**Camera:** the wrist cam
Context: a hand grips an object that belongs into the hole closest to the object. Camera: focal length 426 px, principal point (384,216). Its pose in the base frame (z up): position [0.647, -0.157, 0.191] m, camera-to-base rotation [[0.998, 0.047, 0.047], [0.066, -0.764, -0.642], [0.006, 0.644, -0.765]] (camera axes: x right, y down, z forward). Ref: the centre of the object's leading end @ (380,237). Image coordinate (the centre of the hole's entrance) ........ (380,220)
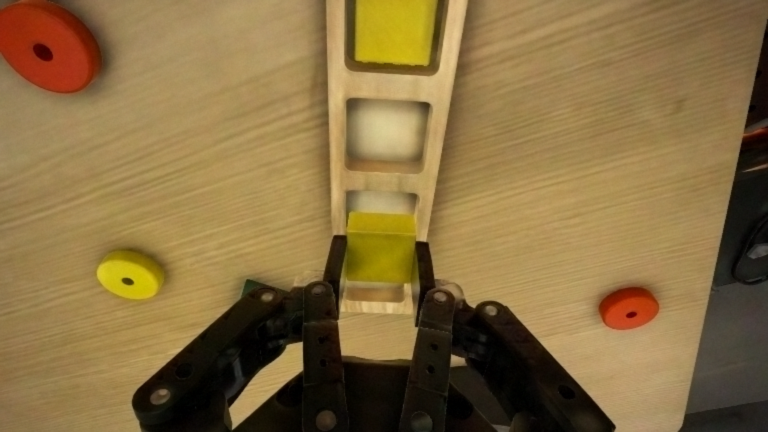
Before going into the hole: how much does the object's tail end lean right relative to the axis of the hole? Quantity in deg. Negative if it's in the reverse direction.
-1
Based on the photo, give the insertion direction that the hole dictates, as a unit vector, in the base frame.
[0.00, 0.00, -1.00]
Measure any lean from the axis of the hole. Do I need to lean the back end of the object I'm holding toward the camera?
No.
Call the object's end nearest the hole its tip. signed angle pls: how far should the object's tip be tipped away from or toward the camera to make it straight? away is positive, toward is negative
-6°
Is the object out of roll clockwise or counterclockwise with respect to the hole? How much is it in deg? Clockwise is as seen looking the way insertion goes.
counterclockwise, 1°
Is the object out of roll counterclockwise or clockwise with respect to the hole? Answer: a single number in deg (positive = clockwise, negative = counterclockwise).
-1
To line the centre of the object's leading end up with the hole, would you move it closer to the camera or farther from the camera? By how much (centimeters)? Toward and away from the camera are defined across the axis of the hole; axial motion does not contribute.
farther, 0.52 cm
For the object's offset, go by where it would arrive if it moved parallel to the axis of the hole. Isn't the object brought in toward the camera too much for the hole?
Yes
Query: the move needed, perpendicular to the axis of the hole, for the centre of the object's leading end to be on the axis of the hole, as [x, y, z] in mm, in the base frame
[0.2, -5.2, 0.0]
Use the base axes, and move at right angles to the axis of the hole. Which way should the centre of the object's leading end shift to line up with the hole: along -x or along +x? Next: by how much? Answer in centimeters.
+x, 0.02 cm
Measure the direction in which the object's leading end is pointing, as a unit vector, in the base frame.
[0.02, -0.09, -1.00]
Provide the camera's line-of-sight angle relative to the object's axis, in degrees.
38°
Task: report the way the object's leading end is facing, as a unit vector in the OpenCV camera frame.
[0.01, -0.57, 0.82]
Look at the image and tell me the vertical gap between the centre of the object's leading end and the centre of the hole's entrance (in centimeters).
1.95 cm
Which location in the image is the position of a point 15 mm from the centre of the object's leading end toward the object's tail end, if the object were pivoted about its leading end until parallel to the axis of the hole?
(380,259)
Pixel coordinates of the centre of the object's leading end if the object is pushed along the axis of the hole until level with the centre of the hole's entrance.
(380,213)
